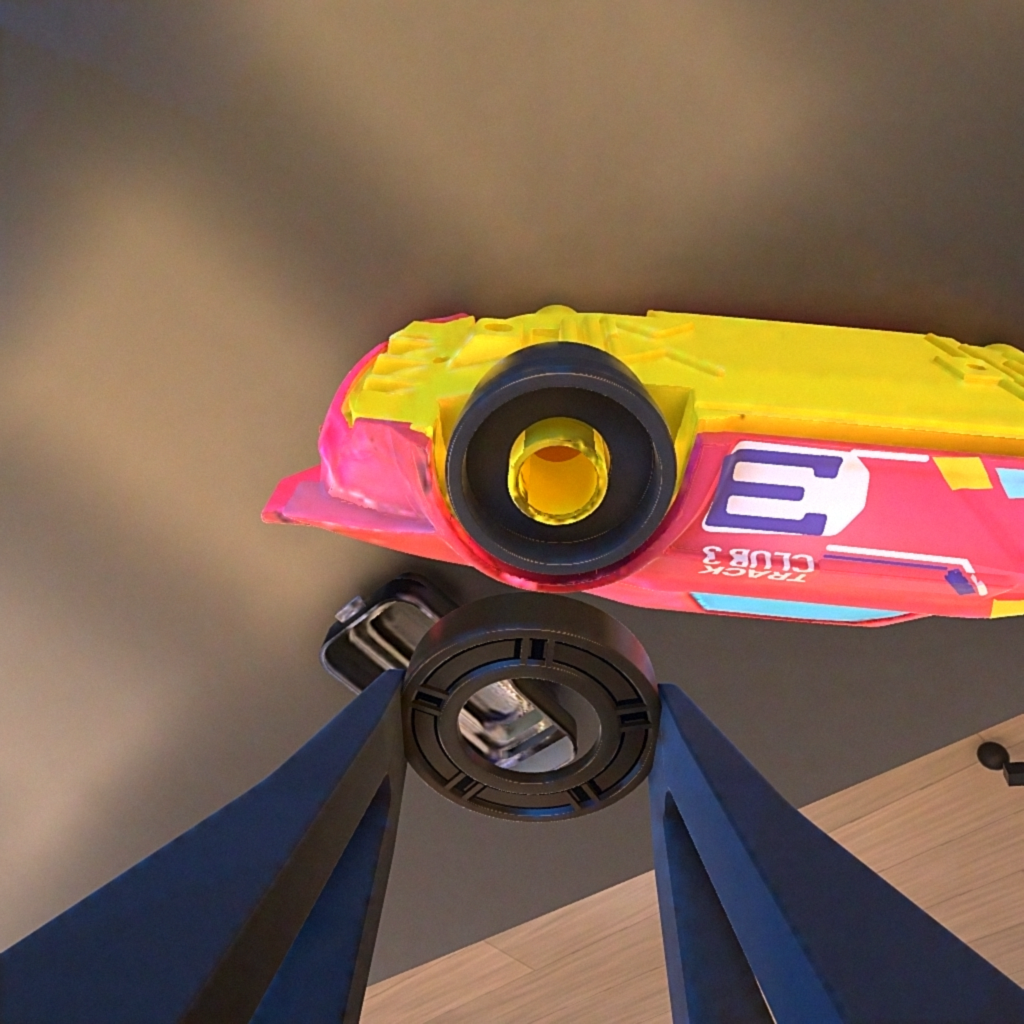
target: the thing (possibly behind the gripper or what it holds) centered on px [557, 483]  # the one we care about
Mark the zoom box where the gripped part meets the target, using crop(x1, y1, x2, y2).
crop(150, 280, 750, 880)
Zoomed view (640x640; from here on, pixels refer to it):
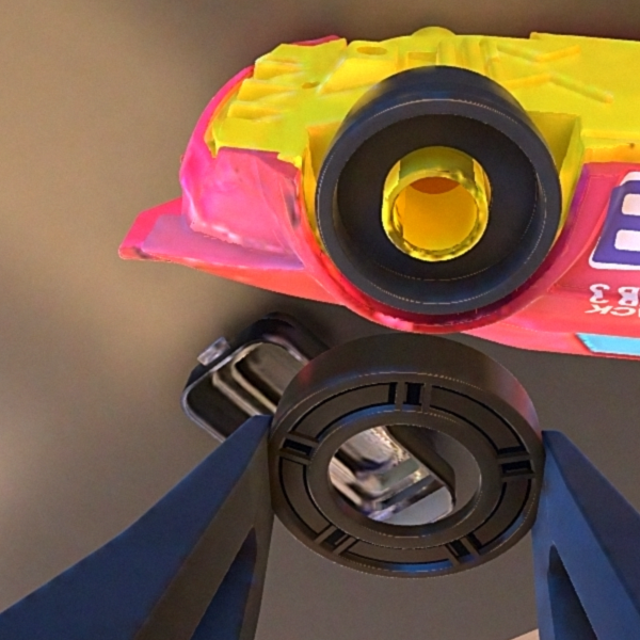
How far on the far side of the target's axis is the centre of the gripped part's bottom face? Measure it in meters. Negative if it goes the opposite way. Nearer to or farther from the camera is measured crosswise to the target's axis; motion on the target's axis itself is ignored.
+0.013
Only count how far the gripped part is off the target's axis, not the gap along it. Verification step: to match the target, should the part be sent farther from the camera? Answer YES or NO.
NO
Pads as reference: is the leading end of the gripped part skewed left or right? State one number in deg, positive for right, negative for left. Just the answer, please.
+0.2
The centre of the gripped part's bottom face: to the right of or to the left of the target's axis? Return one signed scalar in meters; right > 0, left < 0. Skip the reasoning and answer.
-0.004
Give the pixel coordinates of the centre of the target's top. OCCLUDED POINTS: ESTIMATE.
(434, 216)
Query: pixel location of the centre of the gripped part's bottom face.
(405, 439)
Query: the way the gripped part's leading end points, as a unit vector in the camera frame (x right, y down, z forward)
[0.05, -0.49, 0.87]
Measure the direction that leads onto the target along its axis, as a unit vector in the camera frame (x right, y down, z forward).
[0.05, -0.50, 0.86]
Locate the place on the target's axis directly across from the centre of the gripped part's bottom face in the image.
(436, 371)
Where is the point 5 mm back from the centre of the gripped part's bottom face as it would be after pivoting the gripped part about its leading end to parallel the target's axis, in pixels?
(404, 465)
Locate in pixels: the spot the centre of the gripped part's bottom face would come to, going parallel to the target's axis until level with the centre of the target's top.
(412, 273)
